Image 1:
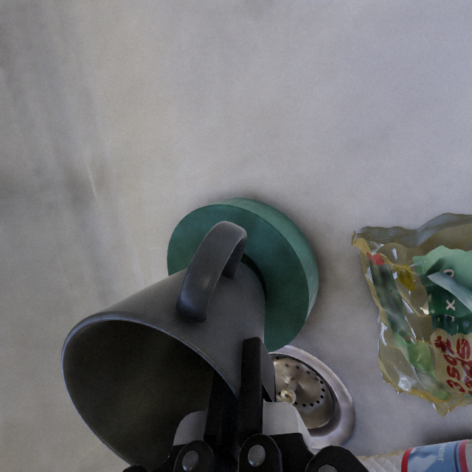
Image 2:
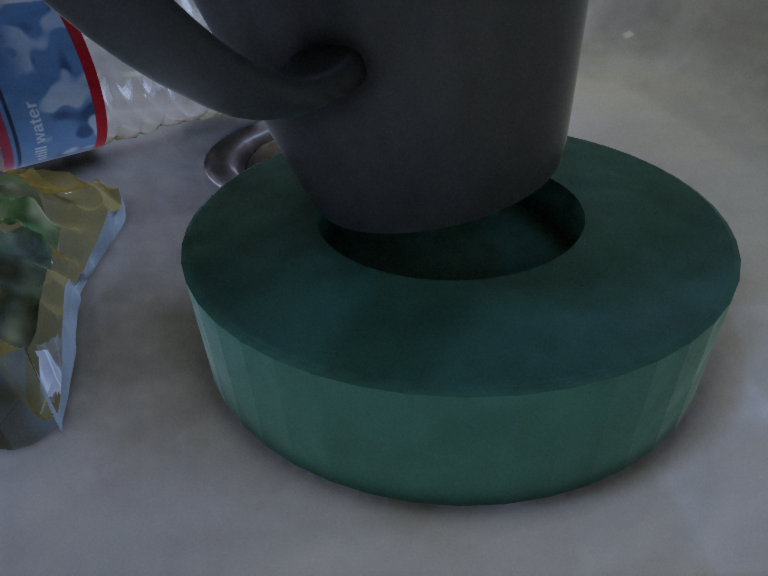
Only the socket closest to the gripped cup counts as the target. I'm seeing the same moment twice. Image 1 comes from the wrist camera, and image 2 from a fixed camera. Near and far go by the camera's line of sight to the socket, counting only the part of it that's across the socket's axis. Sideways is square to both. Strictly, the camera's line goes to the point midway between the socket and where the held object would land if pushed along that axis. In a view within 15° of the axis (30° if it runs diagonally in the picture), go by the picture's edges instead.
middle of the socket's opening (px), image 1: (228,283)
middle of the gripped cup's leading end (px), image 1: (226,291)
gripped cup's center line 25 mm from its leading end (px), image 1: (214,310)
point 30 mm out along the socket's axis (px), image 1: (205,303)
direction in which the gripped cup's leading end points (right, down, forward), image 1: [0.30, -0.31, 0.90]
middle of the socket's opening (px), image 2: (447,206)
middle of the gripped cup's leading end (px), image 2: (434,174)
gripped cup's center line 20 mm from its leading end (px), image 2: (418,89)
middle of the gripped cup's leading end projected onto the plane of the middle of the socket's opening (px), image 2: (434,203)
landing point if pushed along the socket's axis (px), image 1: (231,287)

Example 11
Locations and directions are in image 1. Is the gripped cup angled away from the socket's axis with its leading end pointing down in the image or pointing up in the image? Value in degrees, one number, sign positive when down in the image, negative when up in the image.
-8

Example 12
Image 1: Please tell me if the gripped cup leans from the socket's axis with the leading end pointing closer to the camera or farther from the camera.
farther

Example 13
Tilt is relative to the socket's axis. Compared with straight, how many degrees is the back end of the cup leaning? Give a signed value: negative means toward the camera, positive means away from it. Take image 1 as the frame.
-7°

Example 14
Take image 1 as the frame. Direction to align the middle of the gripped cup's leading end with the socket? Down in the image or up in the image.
up
